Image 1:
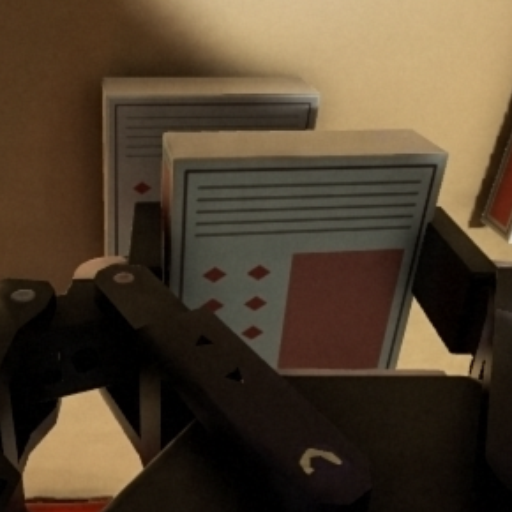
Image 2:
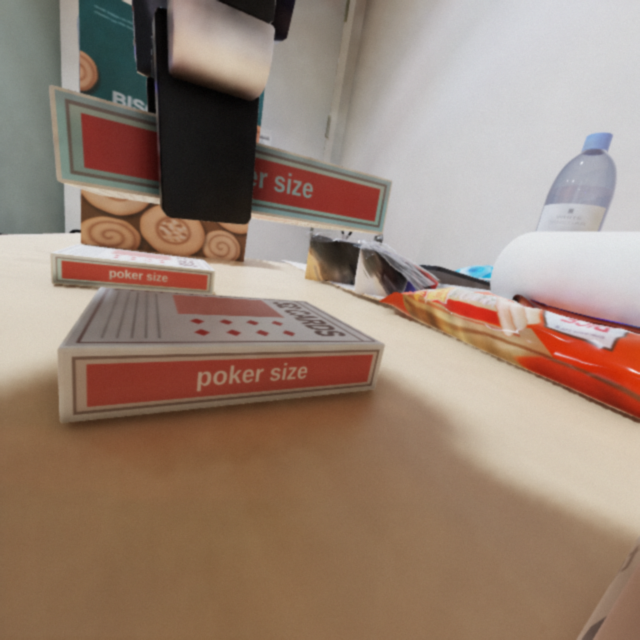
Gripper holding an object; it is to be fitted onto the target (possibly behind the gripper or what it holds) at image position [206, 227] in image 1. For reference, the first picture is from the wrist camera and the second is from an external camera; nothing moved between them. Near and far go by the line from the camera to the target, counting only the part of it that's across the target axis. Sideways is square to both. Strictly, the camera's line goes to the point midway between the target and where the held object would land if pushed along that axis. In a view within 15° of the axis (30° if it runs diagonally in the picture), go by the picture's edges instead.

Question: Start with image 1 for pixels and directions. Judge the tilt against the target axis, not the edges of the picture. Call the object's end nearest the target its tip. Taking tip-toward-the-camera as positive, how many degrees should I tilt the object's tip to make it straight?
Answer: 3 degrees

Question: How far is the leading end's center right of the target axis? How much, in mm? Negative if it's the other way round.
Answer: 11.5

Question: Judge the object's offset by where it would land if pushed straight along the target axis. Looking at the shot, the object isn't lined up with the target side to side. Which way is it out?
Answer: Right

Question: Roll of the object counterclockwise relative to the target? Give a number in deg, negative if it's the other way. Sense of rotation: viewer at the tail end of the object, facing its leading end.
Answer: 0

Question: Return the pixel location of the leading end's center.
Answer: [273, 282]

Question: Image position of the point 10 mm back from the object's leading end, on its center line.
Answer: [283, 302]

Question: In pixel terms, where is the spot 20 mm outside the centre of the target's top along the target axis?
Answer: [219, 260]

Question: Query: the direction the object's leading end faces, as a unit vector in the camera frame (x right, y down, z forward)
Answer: [-0.15, -0.45, 0.88]

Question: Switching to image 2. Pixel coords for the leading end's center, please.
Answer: [234, 214]

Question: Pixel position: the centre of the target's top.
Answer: [236, 314]

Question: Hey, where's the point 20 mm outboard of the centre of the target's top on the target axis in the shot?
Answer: [242, 259]

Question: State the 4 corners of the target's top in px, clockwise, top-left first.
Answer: [98, 286], [307, 300], [387, 344], [53, 348]

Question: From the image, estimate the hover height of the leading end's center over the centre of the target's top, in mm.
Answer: 35.3

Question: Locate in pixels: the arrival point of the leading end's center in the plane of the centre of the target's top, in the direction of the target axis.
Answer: [225, 305]

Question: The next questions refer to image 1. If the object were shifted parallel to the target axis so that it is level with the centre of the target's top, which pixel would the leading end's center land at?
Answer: [242, 221]
